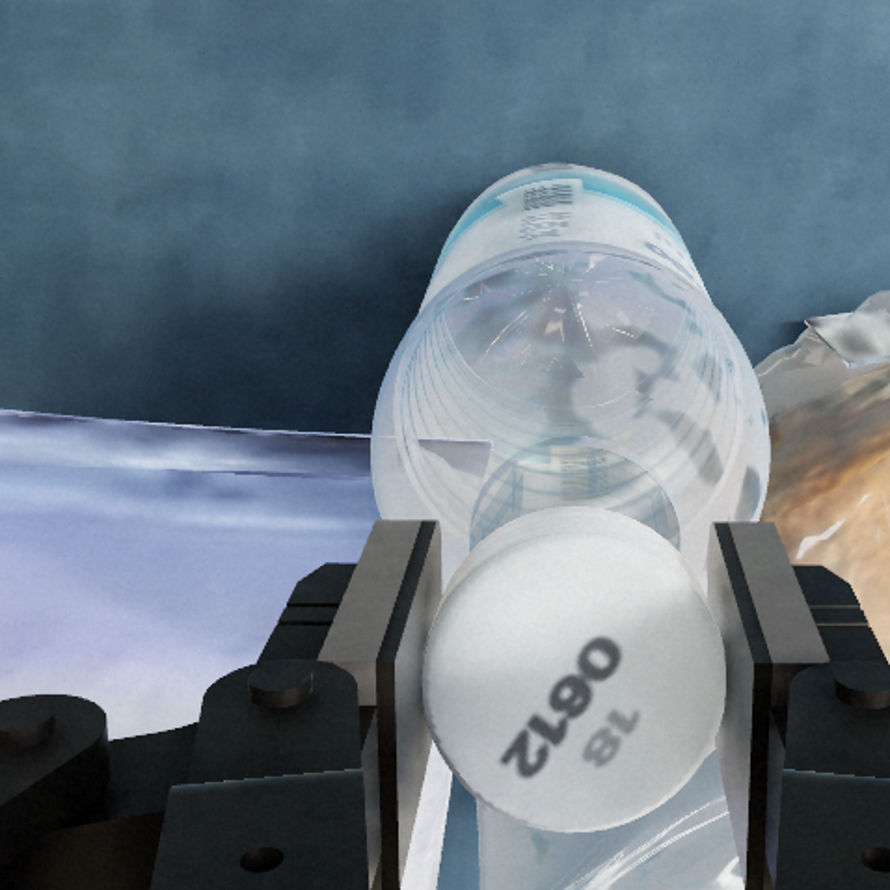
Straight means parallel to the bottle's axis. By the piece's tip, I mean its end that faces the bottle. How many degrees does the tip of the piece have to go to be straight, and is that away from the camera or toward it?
12°, toward the camera
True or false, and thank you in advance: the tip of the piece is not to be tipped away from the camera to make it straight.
True
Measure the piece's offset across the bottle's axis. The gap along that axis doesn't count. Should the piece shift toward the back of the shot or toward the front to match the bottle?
Toward the front
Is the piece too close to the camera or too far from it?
Too far
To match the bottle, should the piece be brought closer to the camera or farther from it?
Closer
